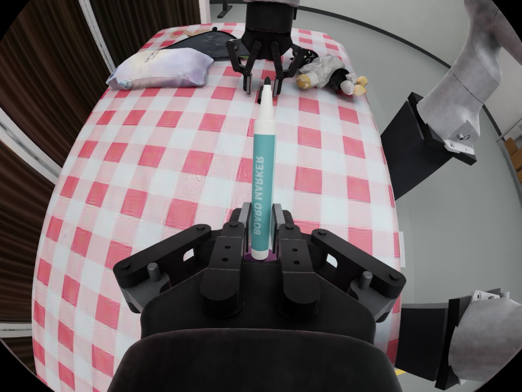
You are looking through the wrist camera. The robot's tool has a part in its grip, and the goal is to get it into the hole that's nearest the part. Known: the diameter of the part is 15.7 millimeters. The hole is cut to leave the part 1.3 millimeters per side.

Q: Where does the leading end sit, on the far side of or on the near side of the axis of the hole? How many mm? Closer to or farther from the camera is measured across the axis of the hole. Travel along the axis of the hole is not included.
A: Unclear from this view: somewhere between 11.0 mm to the near side and 1.0 mm to the near side. I'd look again from closer, or from another side.

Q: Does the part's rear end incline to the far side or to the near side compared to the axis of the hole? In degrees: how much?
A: 14° to the near side

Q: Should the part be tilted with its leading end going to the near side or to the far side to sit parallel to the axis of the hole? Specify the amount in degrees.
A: 14° to the near side

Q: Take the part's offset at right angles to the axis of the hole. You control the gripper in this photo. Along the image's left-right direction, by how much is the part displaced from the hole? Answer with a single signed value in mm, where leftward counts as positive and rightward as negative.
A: -3.5 mm

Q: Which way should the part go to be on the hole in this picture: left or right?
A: left

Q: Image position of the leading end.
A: (259, 255)

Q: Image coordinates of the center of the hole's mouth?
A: (255, 257)

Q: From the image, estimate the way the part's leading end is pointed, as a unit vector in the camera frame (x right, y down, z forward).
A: [-0.04, 0.94, 0.33]

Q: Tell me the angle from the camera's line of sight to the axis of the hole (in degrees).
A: 68

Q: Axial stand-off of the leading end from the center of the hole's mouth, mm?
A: 3.4 mm

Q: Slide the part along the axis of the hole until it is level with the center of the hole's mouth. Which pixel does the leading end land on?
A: (259, 259)

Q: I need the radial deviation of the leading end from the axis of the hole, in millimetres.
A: 4.4
